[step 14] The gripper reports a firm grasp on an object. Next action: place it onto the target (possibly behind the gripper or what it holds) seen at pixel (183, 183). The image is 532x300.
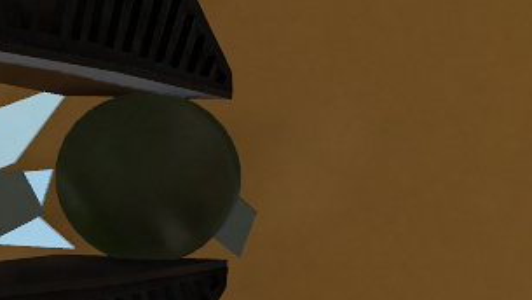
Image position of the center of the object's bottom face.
(155, 175)
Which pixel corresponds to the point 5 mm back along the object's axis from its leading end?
(148, 178)
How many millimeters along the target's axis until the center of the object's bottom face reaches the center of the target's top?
Hard to tell from nearly end-on: probably 20 to 46 mm. A side view would settle it.
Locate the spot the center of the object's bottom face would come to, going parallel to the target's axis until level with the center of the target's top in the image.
(179, 170)
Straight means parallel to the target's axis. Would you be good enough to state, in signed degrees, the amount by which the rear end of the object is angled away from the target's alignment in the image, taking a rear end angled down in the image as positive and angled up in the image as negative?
+4.5°
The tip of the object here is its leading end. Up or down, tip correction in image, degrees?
Down 4.5°
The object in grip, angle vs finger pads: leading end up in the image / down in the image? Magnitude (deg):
6.9° up
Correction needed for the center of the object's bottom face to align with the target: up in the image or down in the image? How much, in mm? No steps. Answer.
2.4 mm down
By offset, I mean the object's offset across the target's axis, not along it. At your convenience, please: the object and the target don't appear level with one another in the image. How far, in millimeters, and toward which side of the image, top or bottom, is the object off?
Toward the top, 2.4 mm
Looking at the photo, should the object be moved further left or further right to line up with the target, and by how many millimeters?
Further right, 0.7 mm
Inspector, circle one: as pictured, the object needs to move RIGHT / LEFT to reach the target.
Right
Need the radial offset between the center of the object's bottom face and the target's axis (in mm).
2.5
